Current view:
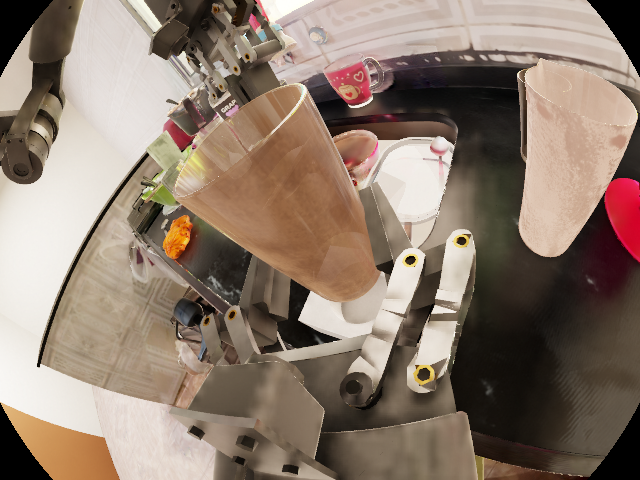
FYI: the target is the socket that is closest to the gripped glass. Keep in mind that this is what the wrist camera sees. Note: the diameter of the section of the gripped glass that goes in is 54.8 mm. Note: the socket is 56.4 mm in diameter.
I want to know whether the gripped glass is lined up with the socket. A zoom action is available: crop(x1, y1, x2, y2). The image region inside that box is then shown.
crop(130, 110, 460, 440)
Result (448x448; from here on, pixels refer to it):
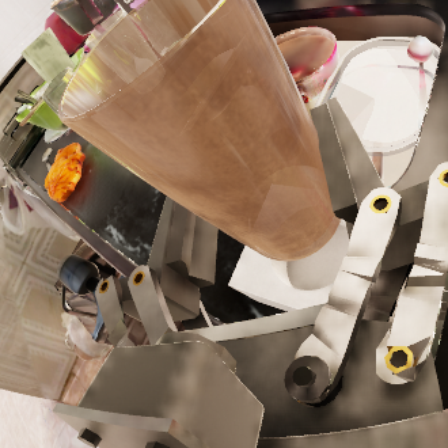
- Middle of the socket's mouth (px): x=312, y=246
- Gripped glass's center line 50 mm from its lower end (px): x=244, y=155
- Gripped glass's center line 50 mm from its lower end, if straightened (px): x=246, y=154
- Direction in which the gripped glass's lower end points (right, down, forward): [0.46, 0.53, 0.72]

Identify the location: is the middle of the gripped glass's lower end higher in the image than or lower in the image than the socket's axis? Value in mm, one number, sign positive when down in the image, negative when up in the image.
2.5

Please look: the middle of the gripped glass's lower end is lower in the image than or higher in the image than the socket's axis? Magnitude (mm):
Lower, 2.5 mm
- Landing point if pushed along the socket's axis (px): x=321, y=247
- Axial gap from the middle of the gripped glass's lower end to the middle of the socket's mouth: 46.1 mm
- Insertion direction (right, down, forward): [0.45, 0.54, 0.72]
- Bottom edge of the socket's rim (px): x=315, y=289
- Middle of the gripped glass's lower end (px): x=294, y=213
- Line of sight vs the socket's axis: 29°
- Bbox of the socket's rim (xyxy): [270, 205, 357, 290]
